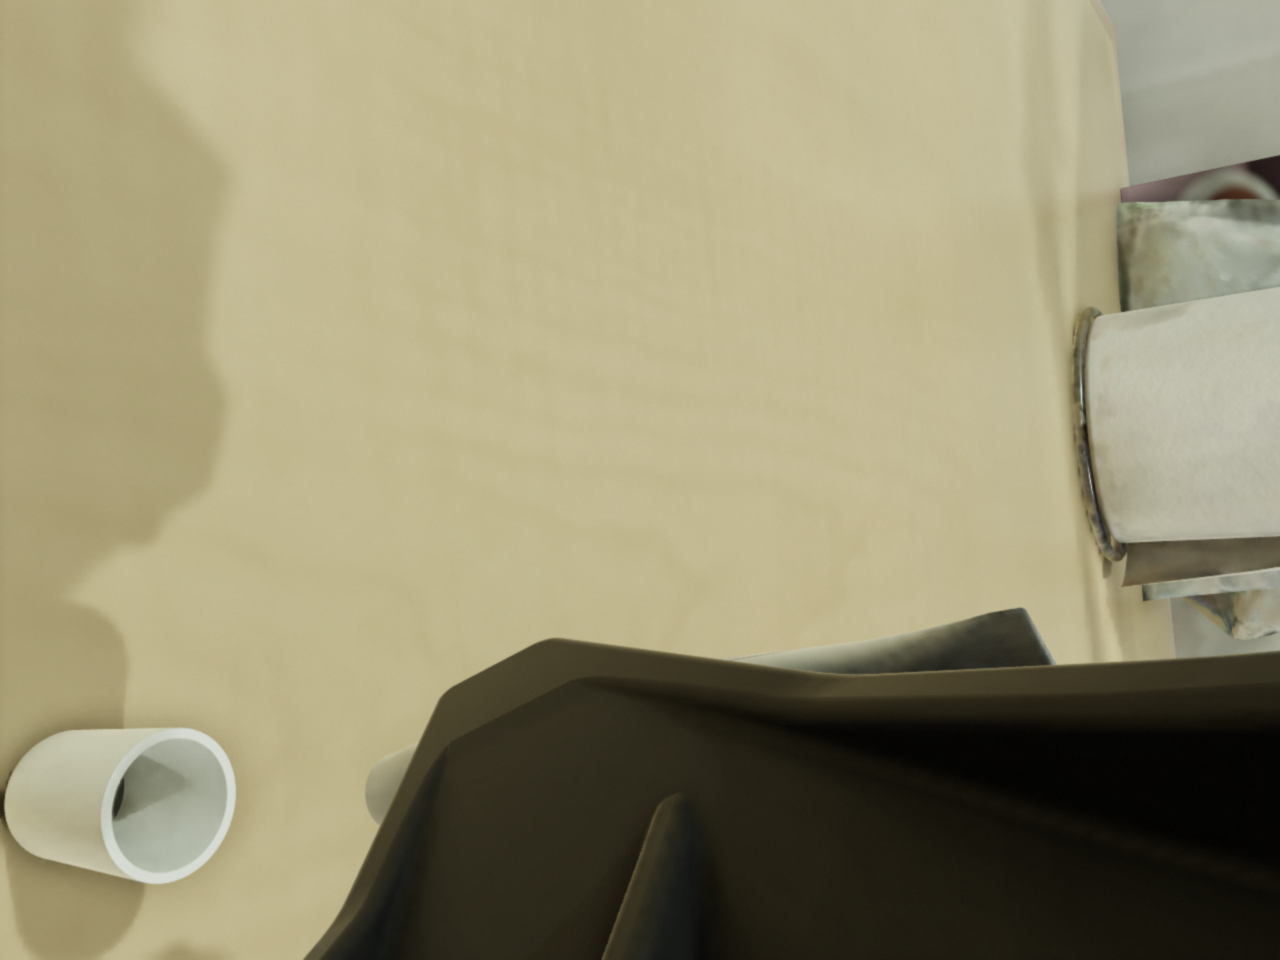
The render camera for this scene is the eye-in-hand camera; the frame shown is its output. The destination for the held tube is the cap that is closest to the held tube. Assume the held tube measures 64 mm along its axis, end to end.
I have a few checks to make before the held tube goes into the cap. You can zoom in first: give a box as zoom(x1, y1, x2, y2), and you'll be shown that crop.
zoom(0, 460, 500, 960)
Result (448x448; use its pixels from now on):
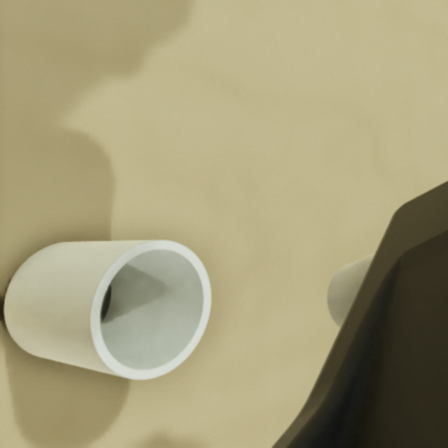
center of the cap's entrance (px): [154, 308]
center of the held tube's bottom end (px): [347, 298]
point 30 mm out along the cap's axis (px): [349, 330]
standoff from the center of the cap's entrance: 22 mm
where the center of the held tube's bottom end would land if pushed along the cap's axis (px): [211, 286]
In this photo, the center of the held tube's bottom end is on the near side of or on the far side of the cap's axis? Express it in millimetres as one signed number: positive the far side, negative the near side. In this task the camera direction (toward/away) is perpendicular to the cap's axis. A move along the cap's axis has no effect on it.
7
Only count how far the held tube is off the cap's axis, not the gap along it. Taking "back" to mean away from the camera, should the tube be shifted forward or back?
forward
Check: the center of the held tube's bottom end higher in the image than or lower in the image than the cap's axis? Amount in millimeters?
higher, 3 mm
